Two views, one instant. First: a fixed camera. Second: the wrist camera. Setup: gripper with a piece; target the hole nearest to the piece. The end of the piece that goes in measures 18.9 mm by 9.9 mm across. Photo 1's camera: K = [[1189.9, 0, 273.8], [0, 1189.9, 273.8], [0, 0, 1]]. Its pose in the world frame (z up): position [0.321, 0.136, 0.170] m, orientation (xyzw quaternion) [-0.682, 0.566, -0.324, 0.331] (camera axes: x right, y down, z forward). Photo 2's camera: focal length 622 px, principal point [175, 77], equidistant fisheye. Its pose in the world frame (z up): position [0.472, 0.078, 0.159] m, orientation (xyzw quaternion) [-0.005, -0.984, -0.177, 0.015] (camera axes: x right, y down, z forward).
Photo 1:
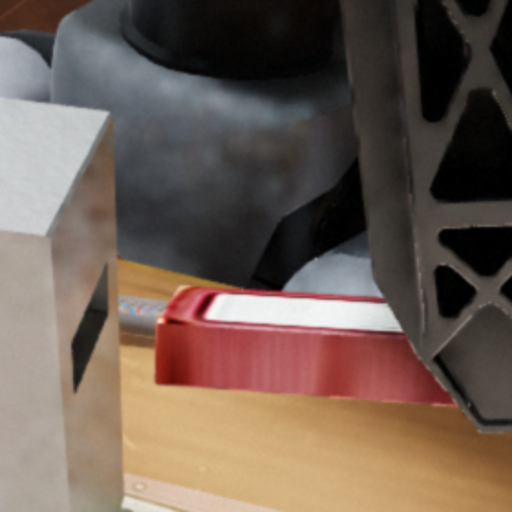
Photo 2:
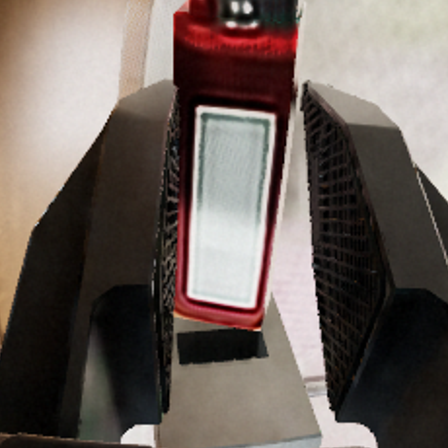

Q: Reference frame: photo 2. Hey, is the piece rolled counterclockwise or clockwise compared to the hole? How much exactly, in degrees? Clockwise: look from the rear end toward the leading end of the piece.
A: clockwise, 23°

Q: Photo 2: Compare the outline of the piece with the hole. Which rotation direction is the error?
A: Clockwise

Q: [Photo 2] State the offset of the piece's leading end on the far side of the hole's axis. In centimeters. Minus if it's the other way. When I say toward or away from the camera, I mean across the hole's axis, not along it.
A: -0.05

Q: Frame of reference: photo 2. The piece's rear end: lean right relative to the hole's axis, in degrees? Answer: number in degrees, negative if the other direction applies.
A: 1

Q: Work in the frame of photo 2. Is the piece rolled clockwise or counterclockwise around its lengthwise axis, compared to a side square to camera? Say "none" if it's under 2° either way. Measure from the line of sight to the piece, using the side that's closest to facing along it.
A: clockwise

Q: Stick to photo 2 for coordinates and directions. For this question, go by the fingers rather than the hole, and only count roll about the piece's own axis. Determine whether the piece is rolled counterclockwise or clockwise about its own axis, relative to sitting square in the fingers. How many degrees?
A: clockwise, 15°

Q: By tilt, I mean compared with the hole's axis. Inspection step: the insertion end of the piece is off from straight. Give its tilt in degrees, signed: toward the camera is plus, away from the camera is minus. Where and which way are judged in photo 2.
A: -6°

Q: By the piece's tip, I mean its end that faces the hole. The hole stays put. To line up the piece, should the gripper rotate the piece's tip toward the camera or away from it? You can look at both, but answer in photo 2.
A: Rotate the tip 6° toward the camera.

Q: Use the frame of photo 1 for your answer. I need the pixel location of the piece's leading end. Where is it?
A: [162, 332]

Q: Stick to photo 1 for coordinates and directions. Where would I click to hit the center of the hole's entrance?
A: [91, 327]

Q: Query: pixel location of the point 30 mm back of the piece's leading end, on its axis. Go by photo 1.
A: [362, 345]

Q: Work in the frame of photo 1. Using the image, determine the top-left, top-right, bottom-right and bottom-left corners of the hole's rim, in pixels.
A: [107, 260], [109, 312], [74, 396], [70, 343]

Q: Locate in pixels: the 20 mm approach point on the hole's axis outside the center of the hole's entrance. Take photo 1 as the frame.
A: [221, 346]

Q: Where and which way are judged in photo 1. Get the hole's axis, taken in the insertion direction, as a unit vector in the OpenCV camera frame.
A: [-0.99, -0.14, 0.08]

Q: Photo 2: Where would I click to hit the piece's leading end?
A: [220, 311]

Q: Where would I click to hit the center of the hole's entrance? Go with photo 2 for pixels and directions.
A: [221, 345]

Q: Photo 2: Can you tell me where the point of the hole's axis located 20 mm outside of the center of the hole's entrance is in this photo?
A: [225, 276]

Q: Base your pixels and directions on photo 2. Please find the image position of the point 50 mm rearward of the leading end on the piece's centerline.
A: [233, 101]

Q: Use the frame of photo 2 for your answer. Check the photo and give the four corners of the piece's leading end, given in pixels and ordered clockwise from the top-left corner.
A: [184, 286], [269, 303], [260, 336], [170, 318]

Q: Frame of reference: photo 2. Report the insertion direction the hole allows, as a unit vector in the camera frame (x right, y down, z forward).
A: [0.01, 0.94, 0.35]

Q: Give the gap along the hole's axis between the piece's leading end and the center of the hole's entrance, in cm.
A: 1.08 cm

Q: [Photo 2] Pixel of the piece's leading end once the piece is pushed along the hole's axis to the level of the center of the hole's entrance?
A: [219, 346]

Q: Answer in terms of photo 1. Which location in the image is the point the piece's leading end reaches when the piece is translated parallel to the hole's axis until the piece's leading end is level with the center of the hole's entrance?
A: [92, 322]
